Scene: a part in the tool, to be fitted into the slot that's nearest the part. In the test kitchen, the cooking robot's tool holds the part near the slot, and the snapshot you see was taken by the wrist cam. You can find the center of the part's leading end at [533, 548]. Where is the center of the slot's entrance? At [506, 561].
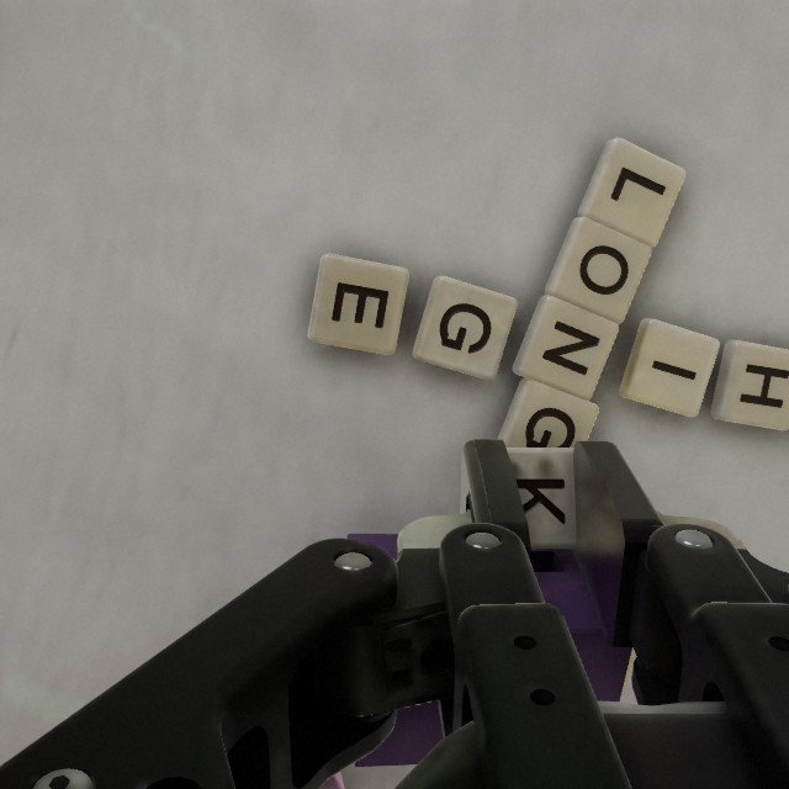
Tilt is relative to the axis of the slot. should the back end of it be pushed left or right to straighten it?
right
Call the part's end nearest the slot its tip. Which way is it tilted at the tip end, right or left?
right
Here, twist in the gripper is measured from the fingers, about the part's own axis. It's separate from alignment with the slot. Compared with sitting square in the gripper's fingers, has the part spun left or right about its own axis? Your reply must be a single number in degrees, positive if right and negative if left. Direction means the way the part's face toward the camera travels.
-2
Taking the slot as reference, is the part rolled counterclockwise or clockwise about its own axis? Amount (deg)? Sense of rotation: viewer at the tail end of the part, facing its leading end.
13° clockwise
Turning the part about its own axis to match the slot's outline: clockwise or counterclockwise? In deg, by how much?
13° counterclockwise
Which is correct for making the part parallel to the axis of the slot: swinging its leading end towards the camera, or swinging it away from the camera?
Away
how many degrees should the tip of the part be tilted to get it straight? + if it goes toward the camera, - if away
-26°
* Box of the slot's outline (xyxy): [446, 550, 567, 572]
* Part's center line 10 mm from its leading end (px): [532, 496]
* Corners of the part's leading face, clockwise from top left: [482, 548], [581, 548], [586, 549], [484, 548]
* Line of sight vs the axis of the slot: 61°
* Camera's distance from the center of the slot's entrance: 17.4 cm
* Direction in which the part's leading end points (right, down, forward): [0.00, 0.99, -0.15]
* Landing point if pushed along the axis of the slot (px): [530, 564]
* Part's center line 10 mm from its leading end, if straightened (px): [542, 501]
